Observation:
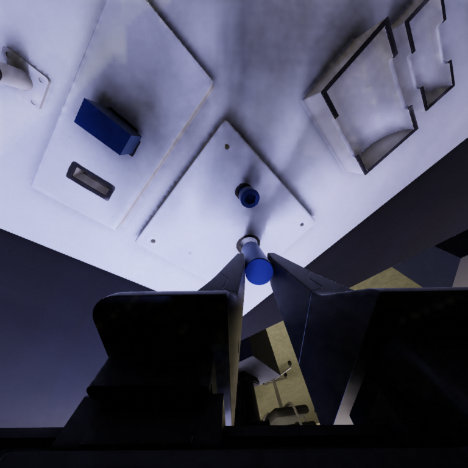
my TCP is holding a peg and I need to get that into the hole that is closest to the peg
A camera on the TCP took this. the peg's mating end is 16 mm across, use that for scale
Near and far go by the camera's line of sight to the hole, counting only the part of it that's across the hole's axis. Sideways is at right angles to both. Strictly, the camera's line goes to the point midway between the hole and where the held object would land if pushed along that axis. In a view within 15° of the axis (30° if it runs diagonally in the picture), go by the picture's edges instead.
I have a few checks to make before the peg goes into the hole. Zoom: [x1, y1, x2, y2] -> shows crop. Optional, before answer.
[190, 180, 320, 310]
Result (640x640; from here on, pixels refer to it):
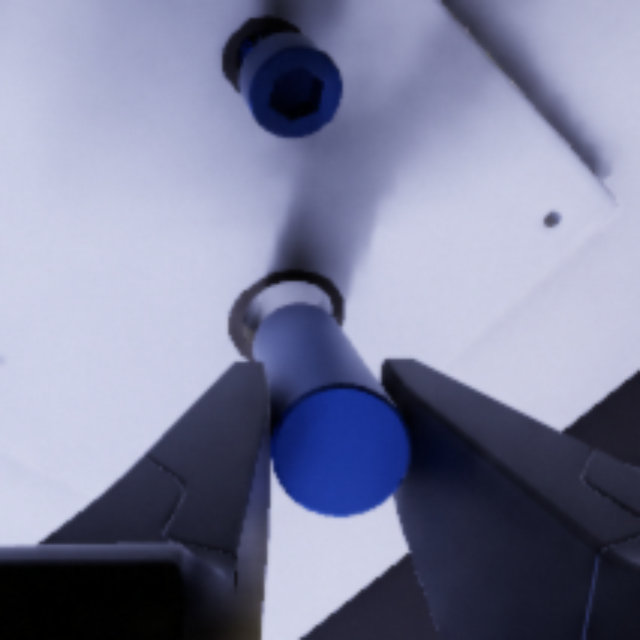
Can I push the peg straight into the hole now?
Not yet. Tilt the peg's back end 24° away from the camera, pivoting on its leading end. Then push it straight in.
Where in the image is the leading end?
(298,347)
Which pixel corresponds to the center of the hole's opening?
(288,321)
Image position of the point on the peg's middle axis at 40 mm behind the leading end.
(328,423)
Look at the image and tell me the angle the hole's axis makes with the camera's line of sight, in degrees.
37°
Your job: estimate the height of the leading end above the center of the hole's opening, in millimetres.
8.0 mm
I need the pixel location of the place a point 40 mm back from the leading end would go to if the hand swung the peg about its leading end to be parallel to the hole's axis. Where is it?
(372,522)
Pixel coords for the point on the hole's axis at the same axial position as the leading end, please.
(298,346)
